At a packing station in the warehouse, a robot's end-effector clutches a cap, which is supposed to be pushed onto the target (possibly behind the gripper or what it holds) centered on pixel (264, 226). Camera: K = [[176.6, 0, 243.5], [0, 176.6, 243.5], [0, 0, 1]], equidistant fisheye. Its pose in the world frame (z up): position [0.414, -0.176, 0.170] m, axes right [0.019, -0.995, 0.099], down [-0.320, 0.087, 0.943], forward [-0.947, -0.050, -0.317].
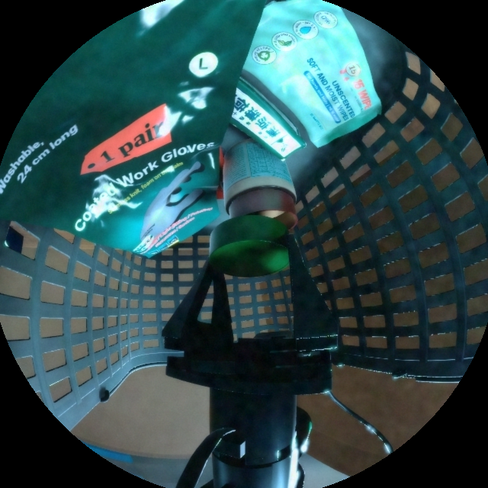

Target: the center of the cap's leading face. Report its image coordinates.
(250, 240)
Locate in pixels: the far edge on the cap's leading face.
(253, 258)
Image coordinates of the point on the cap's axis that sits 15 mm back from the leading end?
(251, 256)
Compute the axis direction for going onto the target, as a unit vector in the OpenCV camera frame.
[-0.10, -0.94, 0.32]
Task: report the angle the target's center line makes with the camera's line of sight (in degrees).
67
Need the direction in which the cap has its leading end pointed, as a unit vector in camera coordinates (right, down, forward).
[-0.03, -0.86, 0.52]
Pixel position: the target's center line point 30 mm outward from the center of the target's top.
(269, 260)
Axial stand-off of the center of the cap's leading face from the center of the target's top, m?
0.012 m
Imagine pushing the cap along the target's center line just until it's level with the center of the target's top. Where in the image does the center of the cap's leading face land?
(248, 228)
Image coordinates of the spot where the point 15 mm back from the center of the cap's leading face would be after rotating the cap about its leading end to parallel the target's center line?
(252, 258)
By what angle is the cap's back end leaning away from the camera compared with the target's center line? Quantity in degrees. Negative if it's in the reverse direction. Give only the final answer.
-13
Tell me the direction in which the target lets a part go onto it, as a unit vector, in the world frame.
[0.00, 0.00, -1.00]
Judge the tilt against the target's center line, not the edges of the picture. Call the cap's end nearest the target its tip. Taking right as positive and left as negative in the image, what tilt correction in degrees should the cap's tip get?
-2°
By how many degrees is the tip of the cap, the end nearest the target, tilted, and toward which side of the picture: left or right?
2° to the right
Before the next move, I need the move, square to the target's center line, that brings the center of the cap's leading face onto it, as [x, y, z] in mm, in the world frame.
[1.3, -13.8, 0.0]
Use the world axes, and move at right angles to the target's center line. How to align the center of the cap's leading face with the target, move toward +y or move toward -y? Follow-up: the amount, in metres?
0.014 m -y
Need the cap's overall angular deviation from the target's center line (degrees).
13
